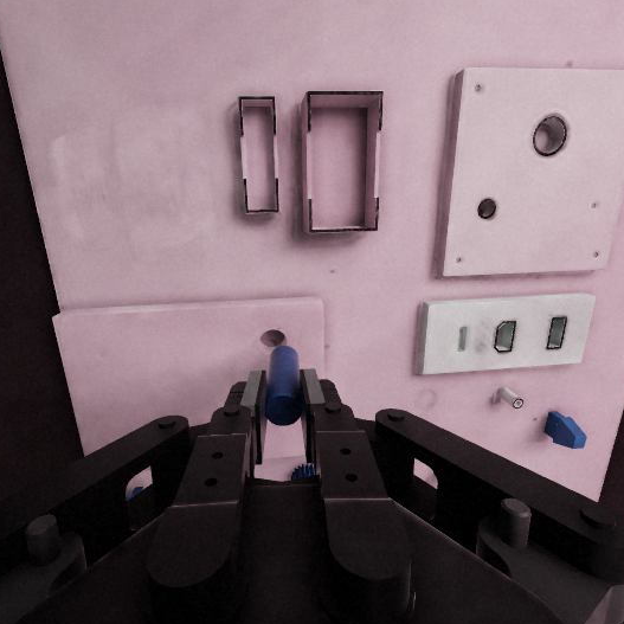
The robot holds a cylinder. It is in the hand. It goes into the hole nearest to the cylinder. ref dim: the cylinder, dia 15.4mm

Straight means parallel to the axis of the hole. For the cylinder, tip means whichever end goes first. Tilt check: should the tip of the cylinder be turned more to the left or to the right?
left

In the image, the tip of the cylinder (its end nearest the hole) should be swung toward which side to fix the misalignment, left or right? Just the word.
left

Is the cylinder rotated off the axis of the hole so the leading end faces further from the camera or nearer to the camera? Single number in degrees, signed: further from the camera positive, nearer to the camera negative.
-0.9

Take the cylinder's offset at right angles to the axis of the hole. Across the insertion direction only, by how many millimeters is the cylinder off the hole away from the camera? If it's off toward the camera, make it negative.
+1.1 mm

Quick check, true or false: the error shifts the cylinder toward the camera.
False

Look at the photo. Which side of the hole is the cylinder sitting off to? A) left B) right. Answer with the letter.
B

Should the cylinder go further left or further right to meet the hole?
left
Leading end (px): [284, 358]
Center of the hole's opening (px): [273, 342]
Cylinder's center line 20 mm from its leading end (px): [283, 376]
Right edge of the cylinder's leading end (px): [298, 356]
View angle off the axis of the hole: 20.9°
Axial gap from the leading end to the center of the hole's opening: 22.7 mm
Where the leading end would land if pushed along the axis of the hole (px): [281, 343]
